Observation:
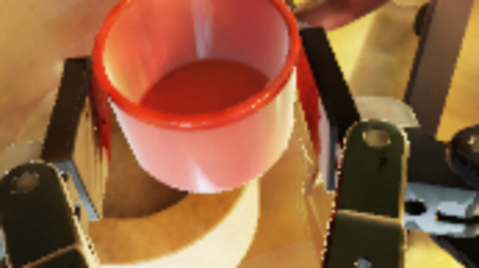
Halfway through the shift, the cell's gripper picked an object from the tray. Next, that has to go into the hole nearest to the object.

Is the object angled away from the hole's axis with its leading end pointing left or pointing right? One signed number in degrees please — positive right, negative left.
+1
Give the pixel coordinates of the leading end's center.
[210, 120]
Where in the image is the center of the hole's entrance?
[134, 146]
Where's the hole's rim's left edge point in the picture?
[53, 167]
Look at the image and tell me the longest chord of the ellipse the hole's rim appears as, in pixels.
164 px
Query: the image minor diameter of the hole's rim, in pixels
130 px
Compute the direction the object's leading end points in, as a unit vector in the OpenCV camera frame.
[0.04, 0.56, 0.83]
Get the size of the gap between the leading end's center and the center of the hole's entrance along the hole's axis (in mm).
10.7 mm
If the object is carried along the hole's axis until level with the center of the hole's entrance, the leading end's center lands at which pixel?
[213, 140]
